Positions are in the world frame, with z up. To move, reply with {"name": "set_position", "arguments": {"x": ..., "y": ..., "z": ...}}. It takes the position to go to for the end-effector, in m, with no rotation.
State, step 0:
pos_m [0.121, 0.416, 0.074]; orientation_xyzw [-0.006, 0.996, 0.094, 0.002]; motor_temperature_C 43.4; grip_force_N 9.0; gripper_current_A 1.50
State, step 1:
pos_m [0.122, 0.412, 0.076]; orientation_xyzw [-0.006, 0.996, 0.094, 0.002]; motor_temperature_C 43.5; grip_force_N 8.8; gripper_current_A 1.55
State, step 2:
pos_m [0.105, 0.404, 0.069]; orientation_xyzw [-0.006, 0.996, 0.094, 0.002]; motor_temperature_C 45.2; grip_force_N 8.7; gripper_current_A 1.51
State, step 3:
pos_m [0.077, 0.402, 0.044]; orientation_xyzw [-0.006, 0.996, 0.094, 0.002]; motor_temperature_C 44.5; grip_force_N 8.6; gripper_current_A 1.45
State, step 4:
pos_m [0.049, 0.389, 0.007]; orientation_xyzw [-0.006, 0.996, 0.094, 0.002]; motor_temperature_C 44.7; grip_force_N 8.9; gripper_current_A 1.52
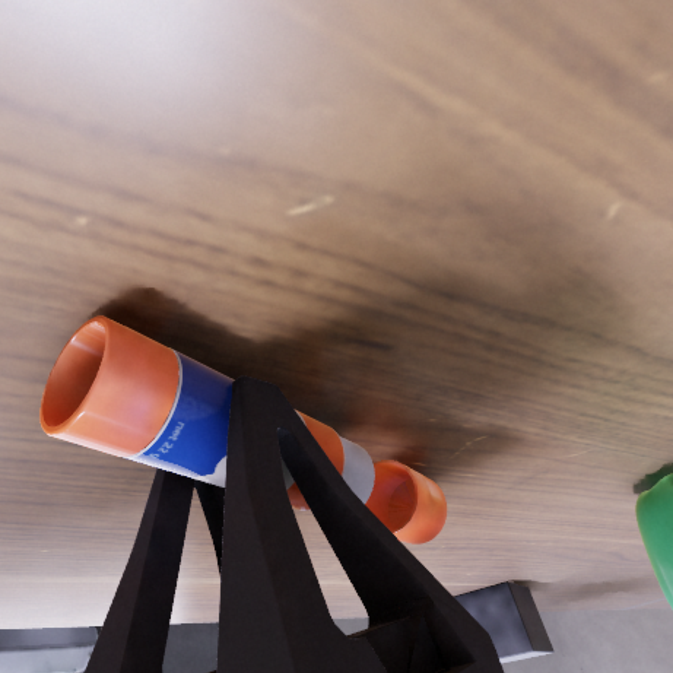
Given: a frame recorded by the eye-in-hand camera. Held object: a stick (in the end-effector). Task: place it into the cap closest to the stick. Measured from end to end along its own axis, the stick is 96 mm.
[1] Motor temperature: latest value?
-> 44.7 C
